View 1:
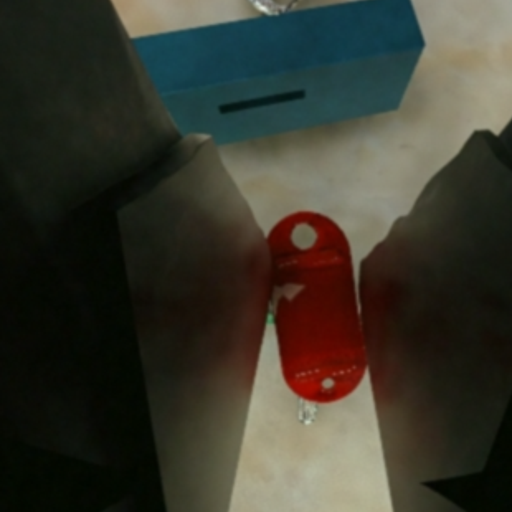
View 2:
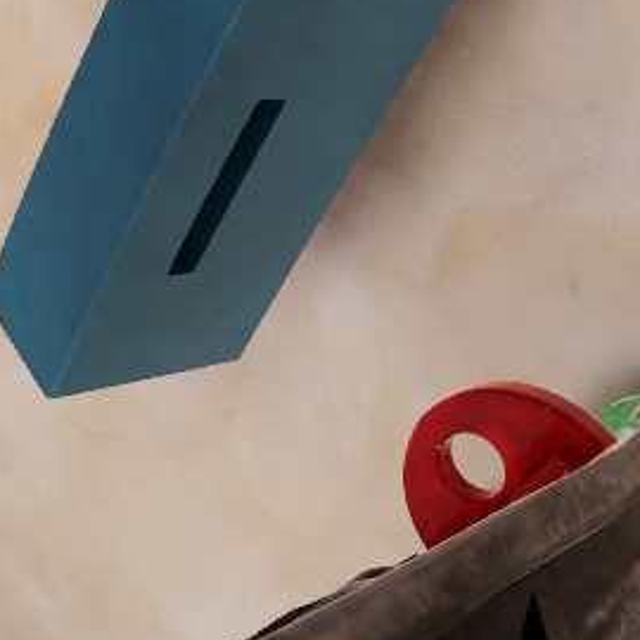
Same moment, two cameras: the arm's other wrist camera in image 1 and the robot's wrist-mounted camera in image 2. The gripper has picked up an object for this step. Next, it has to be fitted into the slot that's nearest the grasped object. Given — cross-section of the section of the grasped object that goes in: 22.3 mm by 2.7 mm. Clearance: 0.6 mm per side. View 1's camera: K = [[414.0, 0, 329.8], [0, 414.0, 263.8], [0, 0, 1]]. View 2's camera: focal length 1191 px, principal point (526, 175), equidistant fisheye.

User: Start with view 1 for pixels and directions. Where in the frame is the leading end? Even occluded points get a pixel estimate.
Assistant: (299, 211)

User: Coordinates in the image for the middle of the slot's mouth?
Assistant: (262, 101)

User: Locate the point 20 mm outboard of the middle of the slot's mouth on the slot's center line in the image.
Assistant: (279, 169)

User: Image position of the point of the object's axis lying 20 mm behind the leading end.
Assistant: (312, 289)

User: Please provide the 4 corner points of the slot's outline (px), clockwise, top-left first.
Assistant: (217, 105), (305, 89), (305, 97), (220, 114)

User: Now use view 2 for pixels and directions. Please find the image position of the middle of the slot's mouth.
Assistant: (223, 190)

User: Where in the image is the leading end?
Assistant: (427, 411)

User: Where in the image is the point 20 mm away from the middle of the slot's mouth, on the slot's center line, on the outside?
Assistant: (338, 328)

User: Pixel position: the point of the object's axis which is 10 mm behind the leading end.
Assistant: (507, 491)

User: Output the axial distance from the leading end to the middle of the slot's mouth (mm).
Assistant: 32.8 mm

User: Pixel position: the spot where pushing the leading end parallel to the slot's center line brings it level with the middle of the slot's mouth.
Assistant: (224, 173)

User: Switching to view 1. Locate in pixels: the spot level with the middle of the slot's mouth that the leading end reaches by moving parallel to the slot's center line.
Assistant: (270, 97)

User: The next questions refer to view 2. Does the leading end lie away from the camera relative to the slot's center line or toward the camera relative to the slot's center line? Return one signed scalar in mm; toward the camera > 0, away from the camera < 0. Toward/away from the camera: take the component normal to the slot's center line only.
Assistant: 2.4

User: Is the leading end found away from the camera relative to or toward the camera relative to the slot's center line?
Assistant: toward

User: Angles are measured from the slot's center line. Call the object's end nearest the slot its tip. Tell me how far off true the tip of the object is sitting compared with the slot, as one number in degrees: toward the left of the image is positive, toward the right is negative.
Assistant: 3.1°

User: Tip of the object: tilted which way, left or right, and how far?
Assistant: 3.1° to the left

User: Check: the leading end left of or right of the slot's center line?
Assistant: right

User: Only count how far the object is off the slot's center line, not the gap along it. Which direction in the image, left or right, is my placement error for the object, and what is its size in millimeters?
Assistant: Right, 1.2 mm

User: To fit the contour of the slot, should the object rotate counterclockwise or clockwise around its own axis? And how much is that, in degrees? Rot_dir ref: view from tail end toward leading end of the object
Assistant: clockwise, 1.6°

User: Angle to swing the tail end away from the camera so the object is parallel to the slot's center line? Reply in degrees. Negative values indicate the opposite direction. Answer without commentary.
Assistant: -11.5

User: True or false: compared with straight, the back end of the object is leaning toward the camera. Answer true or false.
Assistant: false

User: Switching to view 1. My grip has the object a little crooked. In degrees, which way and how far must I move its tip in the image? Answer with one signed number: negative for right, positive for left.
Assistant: 4.9°

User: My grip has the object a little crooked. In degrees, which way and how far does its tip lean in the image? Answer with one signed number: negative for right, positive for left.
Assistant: -4.9°
